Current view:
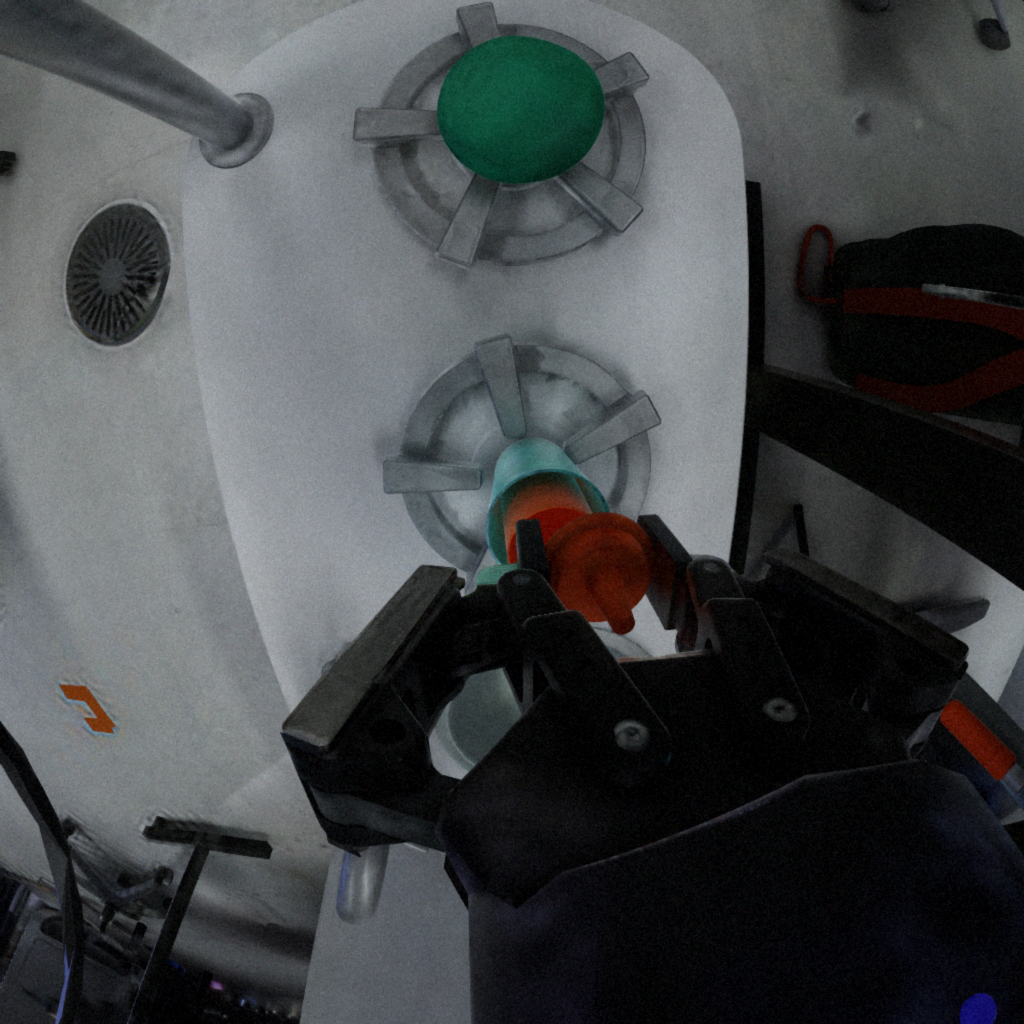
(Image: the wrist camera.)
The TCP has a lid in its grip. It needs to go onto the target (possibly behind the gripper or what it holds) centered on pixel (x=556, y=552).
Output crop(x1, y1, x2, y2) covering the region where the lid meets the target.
crop(410, 370, 710, 670)
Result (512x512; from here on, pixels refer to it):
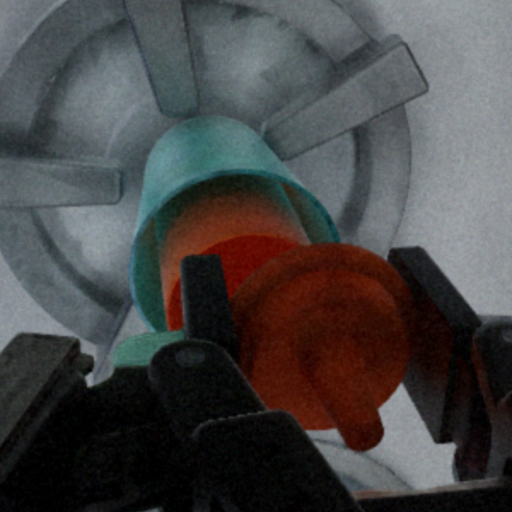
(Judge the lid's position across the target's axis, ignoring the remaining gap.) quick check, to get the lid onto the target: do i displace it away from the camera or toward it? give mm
away from the camera, 6.1 mm
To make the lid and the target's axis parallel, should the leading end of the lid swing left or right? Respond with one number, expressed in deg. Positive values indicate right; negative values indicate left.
2
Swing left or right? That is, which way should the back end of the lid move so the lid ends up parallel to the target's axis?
left
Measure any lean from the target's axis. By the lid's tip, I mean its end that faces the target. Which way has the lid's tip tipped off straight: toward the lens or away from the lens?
Toward the lens, by 5°.
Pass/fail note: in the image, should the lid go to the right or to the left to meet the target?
To the left
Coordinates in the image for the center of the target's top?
[250, 310]
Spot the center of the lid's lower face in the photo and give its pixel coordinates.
[317, 332]
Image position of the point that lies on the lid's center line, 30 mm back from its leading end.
[365, 437]
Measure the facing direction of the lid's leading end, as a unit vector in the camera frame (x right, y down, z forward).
[-0.11, -0.44, 0.89]
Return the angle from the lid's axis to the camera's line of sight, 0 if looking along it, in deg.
36 degrees
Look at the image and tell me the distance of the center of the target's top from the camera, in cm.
18.5 cm
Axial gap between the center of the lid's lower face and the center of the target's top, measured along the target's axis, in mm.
27.3 mm
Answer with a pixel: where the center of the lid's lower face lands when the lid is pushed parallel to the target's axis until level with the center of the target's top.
[291, 268]
